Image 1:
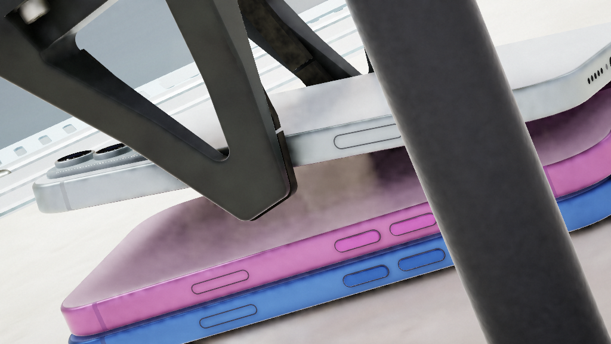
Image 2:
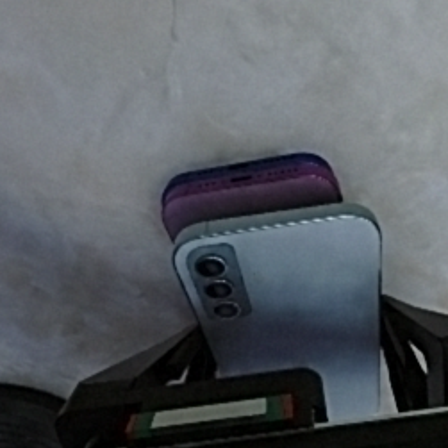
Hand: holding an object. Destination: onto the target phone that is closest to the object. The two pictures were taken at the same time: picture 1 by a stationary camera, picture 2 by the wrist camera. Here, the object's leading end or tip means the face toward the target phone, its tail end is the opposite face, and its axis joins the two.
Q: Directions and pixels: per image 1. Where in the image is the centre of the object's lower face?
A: [339, 132]
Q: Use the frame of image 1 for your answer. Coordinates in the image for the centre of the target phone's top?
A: [349, 184]
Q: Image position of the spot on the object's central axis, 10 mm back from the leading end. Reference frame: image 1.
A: [328, 94]
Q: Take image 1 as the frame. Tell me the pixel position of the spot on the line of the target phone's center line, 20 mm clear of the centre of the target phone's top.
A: [318, 110]
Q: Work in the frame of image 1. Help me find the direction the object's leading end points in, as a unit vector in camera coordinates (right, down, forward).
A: [0.27, 0.95, 0.17]
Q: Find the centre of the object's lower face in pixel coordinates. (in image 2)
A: [296, 336]
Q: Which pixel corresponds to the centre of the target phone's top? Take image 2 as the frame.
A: [284, 316]
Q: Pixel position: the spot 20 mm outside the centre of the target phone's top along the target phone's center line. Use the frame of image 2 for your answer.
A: [281, 353]
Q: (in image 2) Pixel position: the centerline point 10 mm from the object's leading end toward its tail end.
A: [297, 357]
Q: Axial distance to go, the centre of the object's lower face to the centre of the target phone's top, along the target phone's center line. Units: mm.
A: 11.7 mm
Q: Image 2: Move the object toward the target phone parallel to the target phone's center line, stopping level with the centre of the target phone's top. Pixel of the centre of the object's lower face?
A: [297, 316]
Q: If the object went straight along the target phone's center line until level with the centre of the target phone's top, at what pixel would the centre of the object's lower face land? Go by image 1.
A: [357, 175]
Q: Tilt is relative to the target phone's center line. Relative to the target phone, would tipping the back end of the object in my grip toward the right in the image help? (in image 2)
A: No
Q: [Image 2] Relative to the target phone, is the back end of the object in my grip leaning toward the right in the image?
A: Yes
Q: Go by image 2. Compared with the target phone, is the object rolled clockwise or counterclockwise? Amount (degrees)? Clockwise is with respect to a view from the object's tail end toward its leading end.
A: Clockwise, 6 degrees
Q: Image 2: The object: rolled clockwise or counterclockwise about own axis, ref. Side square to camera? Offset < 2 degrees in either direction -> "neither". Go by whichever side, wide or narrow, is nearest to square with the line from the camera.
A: Counterclockwise
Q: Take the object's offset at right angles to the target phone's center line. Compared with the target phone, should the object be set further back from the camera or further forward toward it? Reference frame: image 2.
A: Further back
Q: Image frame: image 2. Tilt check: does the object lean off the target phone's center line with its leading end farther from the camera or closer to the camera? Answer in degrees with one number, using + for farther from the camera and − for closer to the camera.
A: -4
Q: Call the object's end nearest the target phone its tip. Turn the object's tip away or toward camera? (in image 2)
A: away
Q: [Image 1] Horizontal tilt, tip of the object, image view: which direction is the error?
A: Left
